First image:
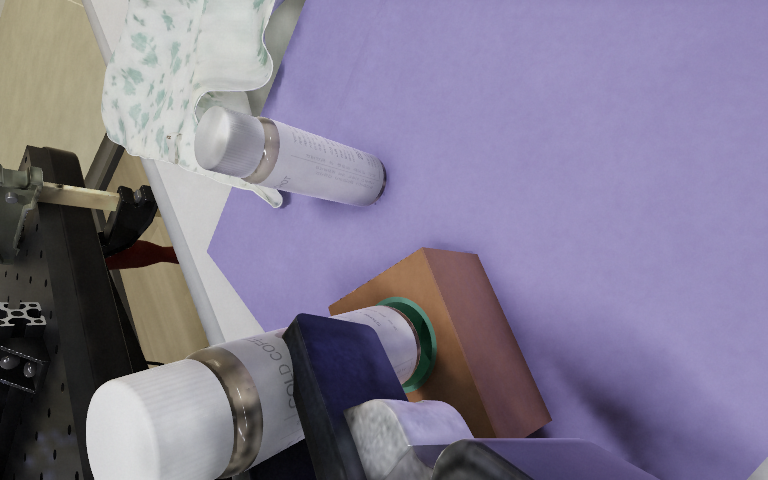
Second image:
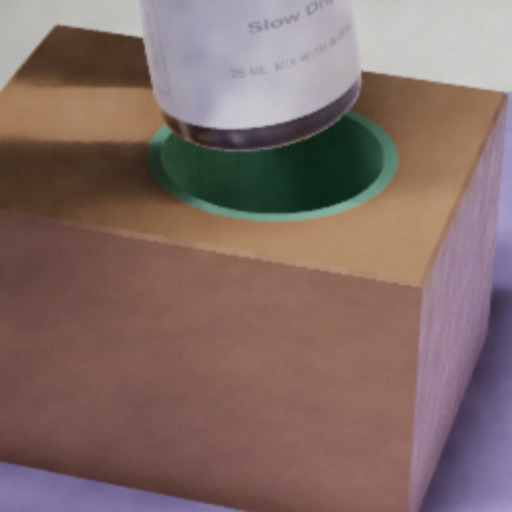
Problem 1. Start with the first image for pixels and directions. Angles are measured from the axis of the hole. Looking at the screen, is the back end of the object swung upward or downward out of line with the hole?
downward
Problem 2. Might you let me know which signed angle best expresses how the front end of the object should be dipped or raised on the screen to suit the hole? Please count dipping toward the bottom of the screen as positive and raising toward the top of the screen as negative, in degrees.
+7°
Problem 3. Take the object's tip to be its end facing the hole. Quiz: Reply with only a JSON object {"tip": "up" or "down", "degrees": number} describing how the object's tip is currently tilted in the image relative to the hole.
{"tip": "up", "degrees": 7}
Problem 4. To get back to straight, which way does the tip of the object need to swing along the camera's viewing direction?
Toward the camera
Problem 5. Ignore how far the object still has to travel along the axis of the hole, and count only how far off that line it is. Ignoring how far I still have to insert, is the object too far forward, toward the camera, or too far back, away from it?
It's too far forward.
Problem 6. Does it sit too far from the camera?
No.
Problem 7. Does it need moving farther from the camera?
Yes.
